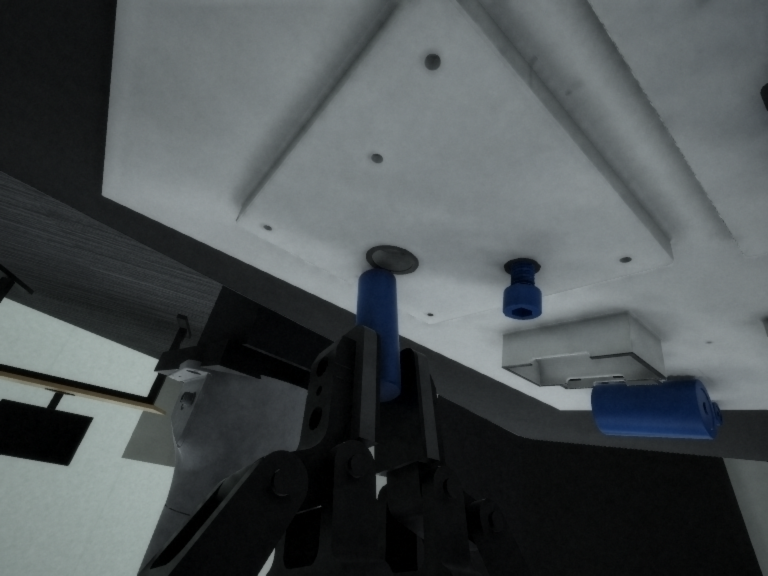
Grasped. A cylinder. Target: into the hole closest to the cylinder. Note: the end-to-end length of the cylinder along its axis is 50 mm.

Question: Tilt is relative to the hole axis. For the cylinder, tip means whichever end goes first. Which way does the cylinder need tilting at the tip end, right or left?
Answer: Right

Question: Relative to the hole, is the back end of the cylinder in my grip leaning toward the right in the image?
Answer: Yes

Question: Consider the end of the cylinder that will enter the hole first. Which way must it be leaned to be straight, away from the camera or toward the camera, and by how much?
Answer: Toward the camera, 17°

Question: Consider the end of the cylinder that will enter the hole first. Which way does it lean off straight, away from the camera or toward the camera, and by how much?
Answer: Away from the camera, 17°

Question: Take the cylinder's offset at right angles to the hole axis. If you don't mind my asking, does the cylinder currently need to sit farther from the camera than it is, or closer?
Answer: closer

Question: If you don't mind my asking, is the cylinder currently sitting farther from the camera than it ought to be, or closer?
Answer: farther

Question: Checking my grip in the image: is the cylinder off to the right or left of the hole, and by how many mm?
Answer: Left, 4 mm
